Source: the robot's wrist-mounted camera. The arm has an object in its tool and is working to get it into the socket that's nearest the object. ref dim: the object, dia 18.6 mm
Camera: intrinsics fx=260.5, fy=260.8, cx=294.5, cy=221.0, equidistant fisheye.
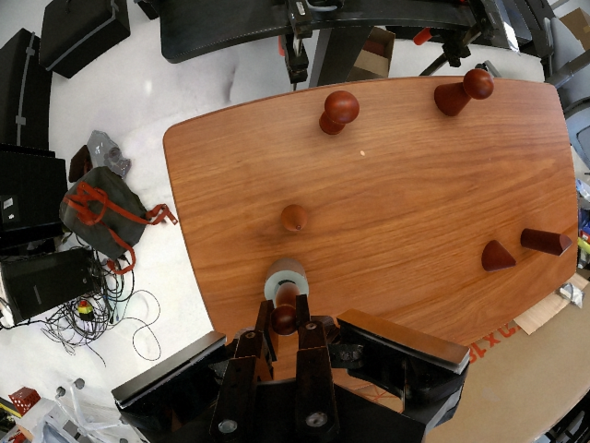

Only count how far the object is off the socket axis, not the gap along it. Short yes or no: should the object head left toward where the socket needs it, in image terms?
Yes

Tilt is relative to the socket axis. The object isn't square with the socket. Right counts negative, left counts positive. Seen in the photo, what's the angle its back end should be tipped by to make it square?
-2°

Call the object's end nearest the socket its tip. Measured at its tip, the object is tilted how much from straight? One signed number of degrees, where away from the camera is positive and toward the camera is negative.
+6°
